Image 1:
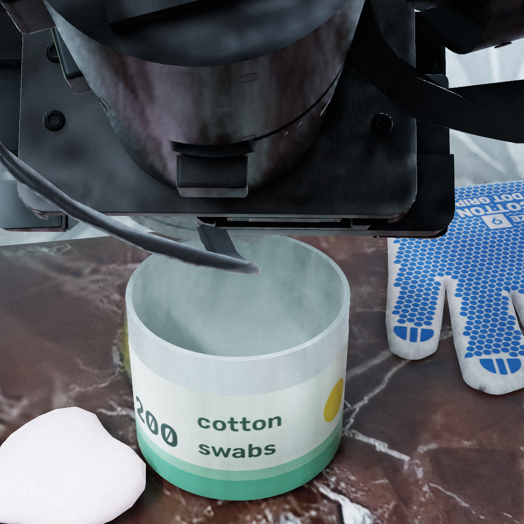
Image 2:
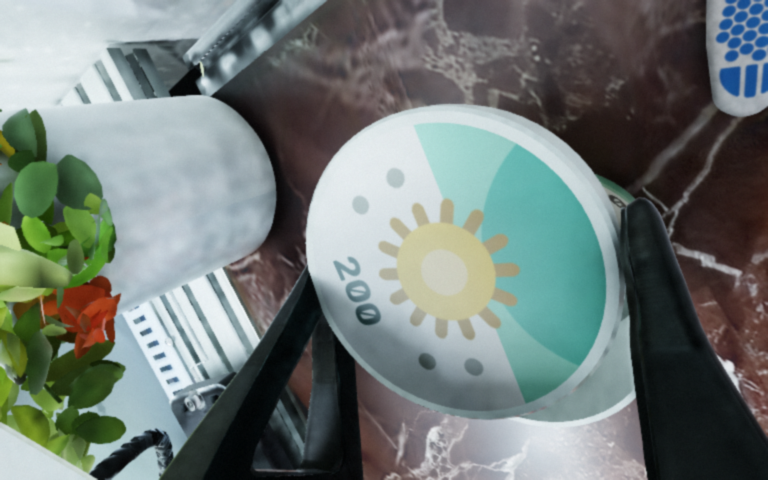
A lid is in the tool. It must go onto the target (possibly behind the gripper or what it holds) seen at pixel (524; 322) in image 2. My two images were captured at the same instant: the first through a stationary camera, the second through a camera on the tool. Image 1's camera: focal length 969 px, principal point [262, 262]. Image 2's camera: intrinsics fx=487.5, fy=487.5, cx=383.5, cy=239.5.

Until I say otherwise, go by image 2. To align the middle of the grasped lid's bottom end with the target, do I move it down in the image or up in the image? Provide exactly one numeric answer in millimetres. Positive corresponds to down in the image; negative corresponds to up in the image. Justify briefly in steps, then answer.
Leading end at [459, 257], target at [524, 322]
Gap along the axis ≈ 24.4 mm
Pushed straight on, it lands at [485, 231]
Its miss has a component of 82.4 px up in the image
Scale that way ≈ 2.87 px/mm
Offset = 82.4 / 2.87 = 28.7 mm
=> 28.7

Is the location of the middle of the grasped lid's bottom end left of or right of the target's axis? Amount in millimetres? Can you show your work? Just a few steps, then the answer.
Leading end at [459, 257], target at [524, 322]
Gap along the axis ≈ 24.4 mm
Pushed straight on, it lands at [485, 231]
Its miss has a component of 47.0 px left
Scale that way ≈ 3.17 px/mm
Offset = 47.0 / 3.17 = 14.8 mm
=> left, 14.8 mm

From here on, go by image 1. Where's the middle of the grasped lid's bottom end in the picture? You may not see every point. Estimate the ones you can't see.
[225, 182]

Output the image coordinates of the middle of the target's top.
[238, 289]

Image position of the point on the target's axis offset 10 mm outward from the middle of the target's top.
[237, 265]

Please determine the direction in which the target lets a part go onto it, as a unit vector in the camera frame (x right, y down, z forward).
[0.00, 0.83, 0.55]

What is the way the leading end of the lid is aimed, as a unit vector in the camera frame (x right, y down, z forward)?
[-0.02, 0.83, 0.56]

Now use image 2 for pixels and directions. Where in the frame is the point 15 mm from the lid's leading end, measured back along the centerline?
[440, 277]

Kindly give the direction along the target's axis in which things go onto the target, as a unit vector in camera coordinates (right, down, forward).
[0.47, -0.30, 0.83]

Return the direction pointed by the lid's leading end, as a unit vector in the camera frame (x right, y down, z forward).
[0.45, -0.30, 0.84]

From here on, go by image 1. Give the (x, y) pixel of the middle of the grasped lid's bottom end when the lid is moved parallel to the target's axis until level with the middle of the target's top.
[226, 240]

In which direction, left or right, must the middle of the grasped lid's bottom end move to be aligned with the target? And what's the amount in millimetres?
right, 3.8 mm
